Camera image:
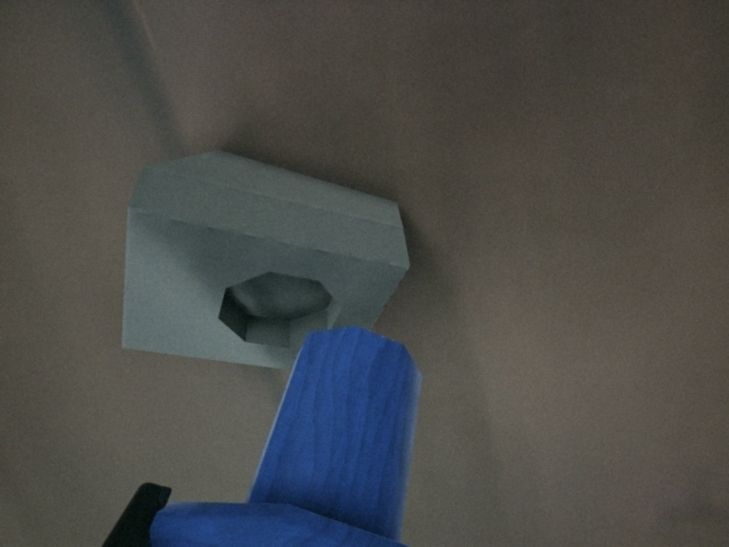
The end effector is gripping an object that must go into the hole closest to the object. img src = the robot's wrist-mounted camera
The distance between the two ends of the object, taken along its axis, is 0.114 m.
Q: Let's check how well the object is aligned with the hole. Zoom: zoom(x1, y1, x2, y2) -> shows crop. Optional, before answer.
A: zoom(100, 137, 510, 547)
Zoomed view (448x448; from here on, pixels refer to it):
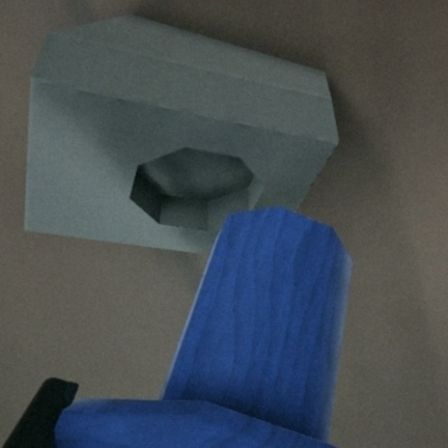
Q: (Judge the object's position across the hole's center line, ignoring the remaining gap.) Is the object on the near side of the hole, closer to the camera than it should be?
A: No
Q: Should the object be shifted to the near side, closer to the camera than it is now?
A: Yes
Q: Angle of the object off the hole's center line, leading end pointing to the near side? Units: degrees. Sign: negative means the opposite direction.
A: -1.7
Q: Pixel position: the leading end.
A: x=282, y=250
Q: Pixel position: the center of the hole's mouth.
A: x=197, y=192
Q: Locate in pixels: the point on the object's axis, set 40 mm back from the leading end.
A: x=244, y=405
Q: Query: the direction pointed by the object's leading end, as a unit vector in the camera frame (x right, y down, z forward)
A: [0.19, -0.69, 0.70]
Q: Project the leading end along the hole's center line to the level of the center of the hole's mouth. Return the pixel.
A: x=278, y=194
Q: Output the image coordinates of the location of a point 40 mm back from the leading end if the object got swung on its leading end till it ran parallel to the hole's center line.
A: x=294, y=412
